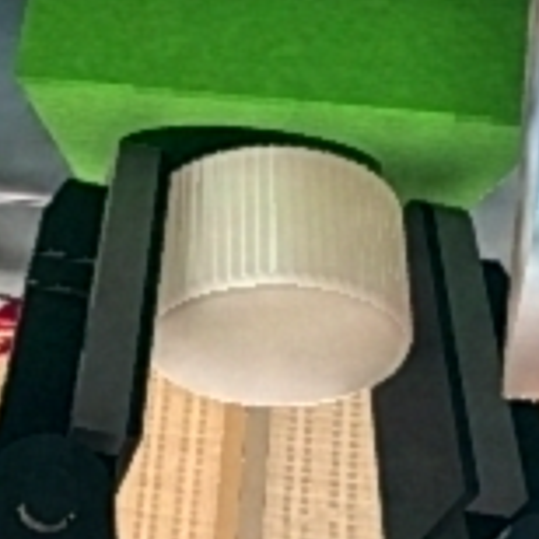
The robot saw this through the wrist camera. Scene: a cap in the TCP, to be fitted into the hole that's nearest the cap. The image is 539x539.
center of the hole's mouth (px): (248, 161)
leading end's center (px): (273, 219)
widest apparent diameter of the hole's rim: 266 px
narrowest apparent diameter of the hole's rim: 61 px
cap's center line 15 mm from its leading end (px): (274, 331)
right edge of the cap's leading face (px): (400, 223)
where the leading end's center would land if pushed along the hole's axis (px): (276, 169)
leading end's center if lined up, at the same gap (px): (244, 212)
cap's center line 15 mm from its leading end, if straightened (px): (264, 344)
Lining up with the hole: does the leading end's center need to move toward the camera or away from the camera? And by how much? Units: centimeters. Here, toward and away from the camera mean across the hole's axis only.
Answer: toward, 0.30 cm
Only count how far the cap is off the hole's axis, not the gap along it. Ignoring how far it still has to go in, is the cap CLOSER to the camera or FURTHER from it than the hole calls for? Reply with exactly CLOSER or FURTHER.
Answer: FURTHER
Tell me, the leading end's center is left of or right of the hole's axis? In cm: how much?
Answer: right, 0.37 cm
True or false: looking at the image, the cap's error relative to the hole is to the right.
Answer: True
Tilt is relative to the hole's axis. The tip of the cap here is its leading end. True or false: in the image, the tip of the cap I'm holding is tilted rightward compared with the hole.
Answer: False
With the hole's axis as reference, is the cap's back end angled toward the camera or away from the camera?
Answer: toward
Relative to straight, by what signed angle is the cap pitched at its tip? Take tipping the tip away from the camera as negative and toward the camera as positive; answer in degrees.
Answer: -22°
